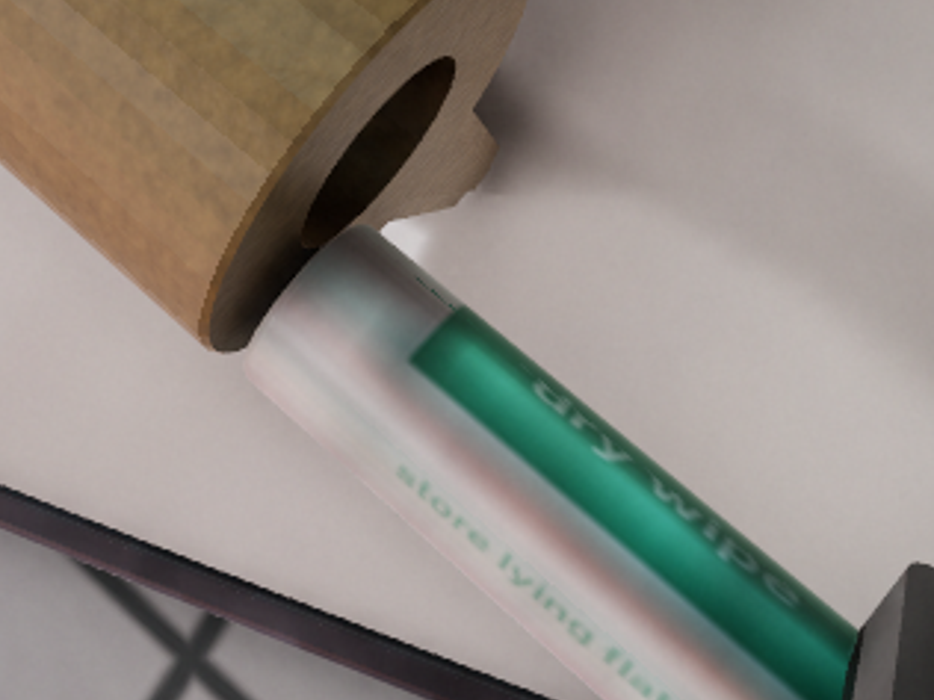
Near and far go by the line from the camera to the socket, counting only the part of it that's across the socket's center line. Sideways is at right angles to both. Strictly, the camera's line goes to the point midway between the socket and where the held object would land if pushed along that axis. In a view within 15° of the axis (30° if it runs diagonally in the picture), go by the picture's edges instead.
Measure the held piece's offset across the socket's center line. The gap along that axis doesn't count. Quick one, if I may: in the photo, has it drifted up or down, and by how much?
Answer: Down, 12.4 mm
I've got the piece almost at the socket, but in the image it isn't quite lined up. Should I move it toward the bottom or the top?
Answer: top
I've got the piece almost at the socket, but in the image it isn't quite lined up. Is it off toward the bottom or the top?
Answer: bottom
